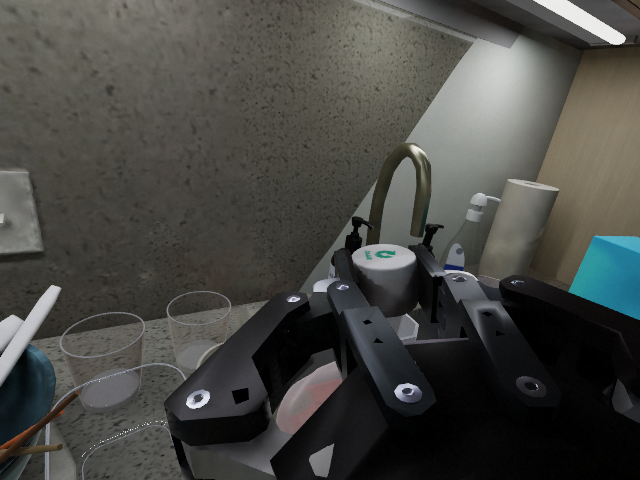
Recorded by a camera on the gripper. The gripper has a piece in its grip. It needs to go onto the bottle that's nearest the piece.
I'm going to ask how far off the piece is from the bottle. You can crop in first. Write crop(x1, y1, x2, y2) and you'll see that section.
crop(300, 210, 460, 370)
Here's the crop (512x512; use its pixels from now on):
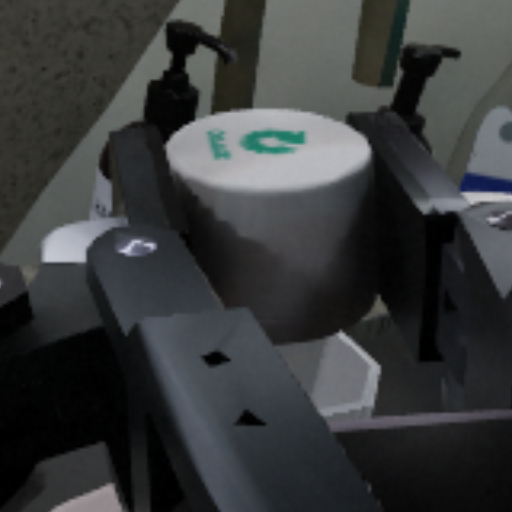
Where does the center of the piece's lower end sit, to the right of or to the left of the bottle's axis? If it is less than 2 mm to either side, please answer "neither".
Left
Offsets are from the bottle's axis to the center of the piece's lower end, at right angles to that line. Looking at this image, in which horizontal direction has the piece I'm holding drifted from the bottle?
To the left.
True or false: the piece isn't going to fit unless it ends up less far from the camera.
True
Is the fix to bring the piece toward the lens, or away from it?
Toward the lens, 7 mm.
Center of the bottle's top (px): [290, 358]
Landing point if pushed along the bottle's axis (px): [257, 322]
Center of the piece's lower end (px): [266, 284]
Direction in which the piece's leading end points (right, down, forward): [0.06, 0.93, 0.36]
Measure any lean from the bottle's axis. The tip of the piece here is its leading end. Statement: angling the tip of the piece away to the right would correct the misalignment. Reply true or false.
false
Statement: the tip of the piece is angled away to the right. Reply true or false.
true
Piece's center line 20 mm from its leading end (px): [267, 165]
